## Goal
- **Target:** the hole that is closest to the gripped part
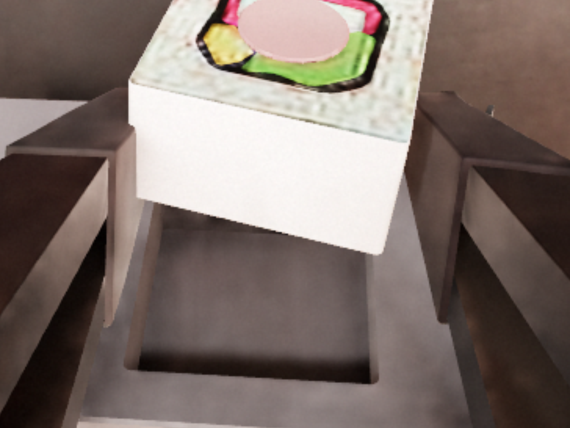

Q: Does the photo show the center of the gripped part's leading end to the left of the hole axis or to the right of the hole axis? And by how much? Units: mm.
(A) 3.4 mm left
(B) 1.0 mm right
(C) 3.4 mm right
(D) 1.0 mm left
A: C

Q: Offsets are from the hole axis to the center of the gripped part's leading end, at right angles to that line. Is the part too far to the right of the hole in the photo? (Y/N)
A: Y

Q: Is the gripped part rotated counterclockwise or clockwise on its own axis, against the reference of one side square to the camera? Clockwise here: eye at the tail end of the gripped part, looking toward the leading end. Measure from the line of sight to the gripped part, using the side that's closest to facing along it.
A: Clockwise

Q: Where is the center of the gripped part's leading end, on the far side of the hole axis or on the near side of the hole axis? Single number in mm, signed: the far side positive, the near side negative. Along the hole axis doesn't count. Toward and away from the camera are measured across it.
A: 4.6

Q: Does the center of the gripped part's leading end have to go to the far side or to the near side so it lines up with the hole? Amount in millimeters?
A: 4.6 mm to the near side

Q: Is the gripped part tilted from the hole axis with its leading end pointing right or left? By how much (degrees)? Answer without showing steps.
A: 4.8 degrees left

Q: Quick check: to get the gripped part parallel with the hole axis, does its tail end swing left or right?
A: Left

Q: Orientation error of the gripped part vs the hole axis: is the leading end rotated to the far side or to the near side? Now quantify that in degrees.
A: 0.6 degrees to the near side

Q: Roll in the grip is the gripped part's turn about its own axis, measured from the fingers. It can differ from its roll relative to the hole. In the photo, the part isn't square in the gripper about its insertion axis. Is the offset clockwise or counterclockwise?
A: Clockwise

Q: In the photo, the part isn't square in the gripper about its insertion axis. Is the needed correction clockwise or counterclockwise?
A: Counterclockwise

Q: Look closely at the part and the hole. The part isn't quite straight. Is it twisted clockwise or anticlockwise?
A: clockwise

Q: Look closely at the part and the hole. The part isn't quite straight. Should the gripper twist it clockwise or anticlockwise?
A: anticlockwise

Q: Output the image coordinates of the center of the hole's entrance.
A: (256, 272)

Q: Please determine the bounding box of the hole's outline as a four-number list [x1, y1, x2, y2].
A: [122, 181, 379, 385]

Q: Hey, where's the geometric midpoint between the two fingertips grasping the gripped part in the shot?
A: (280, 101)

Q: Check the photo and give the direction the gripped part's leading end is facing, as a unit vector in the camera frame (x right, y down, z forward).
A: [-0.06, 0.79, 0.61]

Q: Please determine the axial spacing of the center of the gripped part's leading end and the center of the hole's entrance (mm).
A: 25.9

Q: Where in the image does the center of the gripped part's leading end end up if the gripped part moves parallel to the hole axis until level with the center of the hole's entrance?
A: (277, 251)
